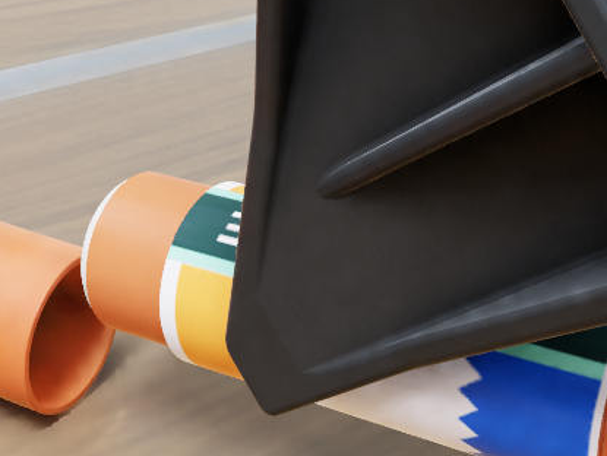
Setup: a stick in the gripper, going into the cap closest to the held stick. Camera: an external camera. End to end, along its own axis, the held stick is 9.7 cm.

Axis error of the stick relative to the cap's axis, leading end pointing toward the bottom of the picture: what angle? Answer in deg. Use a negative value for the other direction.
1

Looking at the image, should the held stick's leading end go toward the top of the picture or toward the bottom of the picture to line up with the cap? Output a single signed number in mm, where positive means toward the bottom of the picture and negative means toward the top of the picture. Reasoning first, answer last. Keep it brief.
Leading end at (123, 247), cap at (75, 334)
Gap along the axis ≈ 7.6 mm
Pushed straight in, it lands at (82, 234)
Its miss has a component of 97.0 px toward the top of the picture
Scale that way ≈ 6.33 px/mm
Offset = 97.0 / 6.33 = 15.3 mm
=> 15.3

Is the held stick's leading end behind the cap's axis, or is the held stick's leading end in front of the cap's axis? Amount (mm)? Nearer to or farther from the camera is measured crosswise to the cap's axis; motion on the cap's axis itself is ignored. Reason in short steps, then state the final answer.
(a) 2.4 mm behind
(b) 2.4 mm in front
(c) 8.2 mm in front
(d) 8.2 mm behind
Leading end at (123, 247), cap at (75, 334)
Gap along the axis ≈ 7.6 mm
Pushed straight in, it lands at (82, 234)
Its miss has a component of 25.4 px toward the viewer
Scale that way ≈ 3.09 px/mm
Offset = 25.4 / 3.09 = 8.2 mm
=> c

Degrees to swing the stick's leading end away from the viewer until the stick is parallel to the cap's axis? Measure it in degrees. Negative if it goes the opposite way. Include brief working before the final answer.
If it were straight, the stick would be seen about 62° from end-on
It's seen about 56° from end-on
Its back end leans 62 - 56 = 6° toward the viewer, so its leading end points away from the viewer
=> -6

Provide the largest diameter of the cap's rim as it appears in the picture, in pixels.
156 px

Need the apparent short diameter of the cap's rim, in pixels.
74 px

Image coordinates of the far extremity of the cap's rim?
(109, 343)

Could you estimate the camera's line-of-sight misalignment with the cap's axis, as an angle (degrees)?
61°

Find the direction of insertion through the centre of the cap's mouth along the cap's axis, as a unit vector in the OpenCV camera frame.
[-0.88, -0.27, 0.40]

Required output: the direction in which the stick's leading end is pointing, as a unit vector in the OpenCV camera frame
[-0.84, -0.23, 0.50]

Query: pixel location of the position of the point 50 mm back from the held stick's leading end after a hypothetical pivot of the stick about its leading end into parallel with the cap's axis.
(427, 344)
